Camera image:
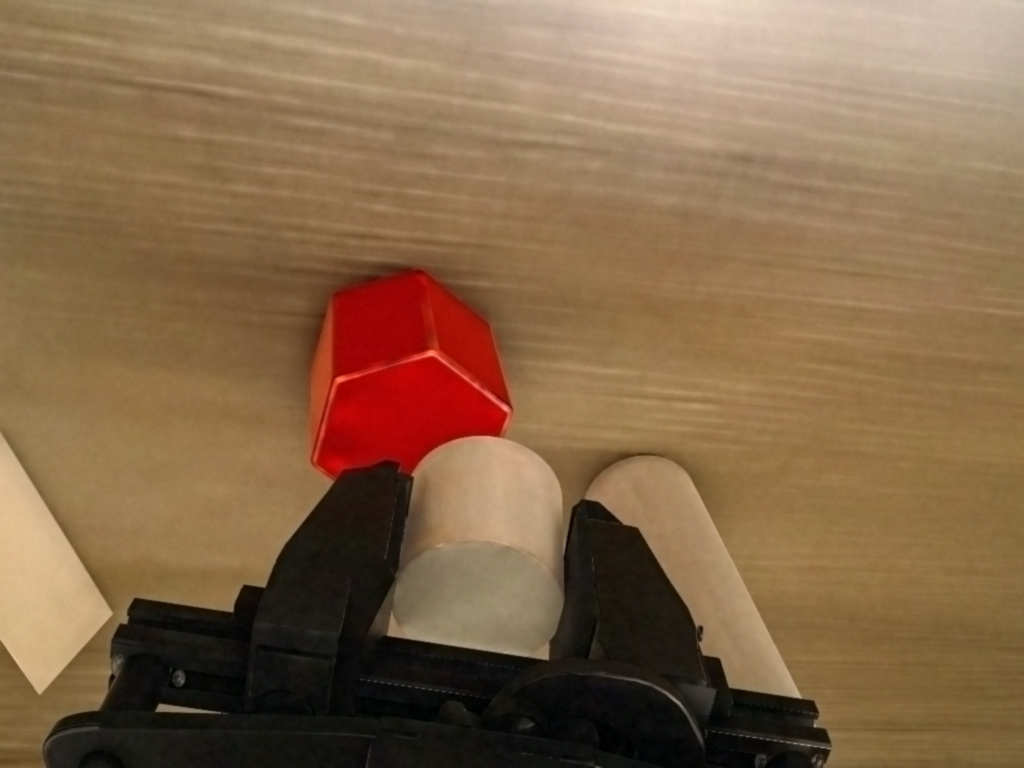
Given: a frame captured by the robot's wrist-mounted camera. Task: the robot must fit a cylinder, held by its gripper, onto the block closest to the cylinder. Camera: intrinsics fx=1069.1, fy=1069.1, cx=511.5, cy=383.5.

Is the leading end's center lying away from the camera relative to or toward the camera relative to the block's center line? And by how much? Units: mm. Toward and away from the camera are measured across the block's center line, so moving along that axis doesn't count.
1 mm away
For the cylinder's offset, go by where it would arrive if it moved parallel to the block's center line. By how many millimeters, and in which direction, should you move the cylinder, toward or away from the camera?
1 mm toward the camera
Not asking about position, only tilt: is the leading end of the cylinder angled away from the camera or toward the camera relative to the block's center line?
toward
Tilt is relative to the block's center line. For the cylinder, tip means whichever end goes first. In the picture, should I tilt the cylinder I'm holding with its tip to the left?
Yes
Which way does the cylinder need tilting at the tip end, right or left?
Left
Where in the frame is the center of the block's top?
(412, 438)
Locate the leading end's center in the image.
(485, 497)
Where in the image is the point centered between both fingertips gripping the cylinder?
(481, 537)
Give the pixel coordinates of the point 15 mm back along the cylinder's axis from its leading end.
(480, 550)
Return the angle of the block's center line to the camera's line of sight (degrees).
33.0
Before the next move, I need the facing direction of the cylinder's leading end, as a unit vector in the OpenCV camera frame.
[0.03, -0.54, 0.84]
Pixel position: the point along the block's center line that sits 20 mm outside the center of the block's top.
(418, 496)
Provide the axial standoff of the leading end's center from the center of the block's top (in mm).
22
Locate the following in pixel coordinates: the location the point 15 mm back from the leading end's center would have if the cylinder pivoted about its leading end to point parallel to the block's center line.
(494, 547)
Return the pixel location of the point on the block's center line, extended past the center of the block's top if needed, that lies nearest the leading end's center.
(418, 501)
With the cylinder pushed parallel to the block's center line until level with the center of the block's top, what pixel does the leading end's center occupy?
(473, 435)
